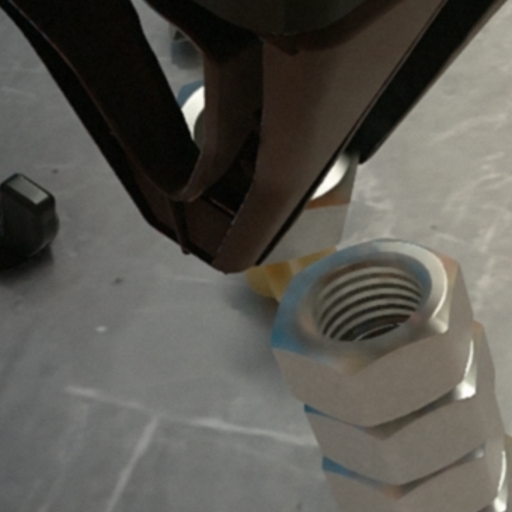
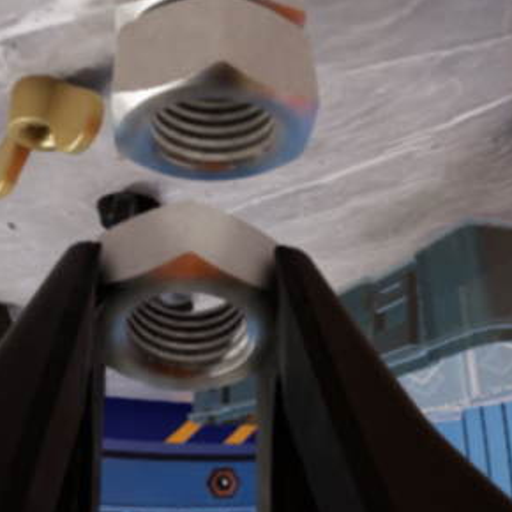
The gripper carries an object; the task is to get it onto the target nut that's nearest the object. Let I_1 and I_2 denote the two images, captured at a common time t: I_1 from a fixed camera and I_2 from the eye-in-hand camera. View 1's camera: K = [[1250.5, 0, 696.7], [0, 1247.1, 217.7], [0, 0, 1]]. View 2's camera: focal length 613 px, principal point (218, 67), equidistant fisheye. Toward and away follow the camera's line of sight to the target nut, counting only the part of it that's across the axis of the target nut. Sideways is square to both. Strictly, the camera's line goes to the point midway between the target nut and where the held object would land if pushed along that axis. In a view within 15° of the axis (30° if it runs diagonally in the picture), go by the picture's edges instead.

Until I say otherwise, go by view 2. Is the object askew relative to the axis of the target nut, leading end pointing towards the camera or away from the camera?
away
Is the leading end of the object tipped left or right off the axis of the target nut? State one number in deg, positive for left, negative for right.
1
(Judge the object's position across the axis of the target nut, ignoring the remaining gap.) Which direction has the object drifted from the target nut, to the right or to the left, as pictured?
It has drifted to the left.
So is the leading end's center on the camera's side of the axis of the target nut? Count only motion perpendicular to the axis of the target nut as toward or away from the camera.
no
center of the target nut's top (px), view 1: (366, 294)
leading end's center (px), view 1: (258, 192)
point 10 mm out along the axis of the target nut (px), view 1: (347, 237)
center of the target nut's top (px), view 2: (211, 139)
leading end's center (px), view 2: (186, 271)
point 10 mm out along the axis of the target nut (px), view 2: (211, 218)
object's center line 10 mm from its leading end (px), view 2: (185, 328)
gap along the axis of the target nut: 10 mm
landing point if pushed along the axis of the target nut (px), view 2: (187, 200)
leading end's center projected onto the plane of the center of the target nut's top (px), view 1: (281, 251)
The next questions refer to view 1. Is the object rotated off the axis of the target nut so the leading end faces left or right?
left
